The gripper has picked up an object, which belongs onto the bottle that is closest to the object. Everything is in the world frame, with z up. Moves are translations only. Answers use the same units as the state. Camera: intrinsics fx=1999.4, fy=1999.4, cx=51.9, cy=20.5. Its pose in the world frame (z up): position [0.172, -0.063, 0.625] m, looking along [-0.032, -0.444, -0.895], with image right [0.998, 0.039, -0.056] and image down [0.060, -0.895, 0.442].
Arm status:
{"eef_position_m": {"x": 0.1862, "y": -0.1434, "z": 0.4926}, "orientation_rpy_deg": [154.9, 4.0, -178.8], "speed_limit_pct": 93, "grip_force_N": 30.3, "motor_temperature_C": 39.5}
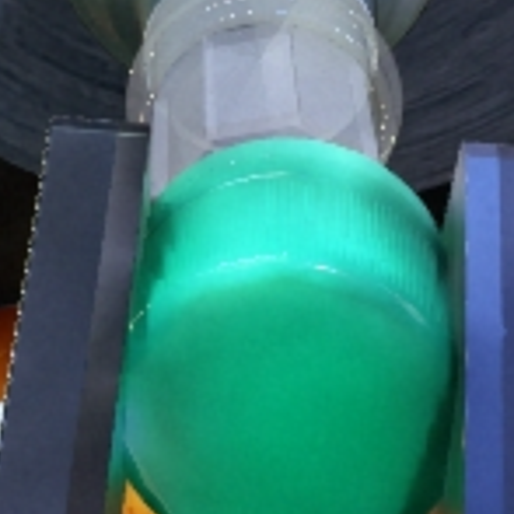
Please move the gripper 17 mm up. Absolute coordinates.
{"x": 0.1862, "y": -0.1434, "z": 0.5096}
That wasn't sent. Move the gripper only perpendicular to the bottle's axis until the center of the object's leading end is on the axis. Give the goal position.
{"x": 0.1858, "y": -0.1456, "z": 0.4926}
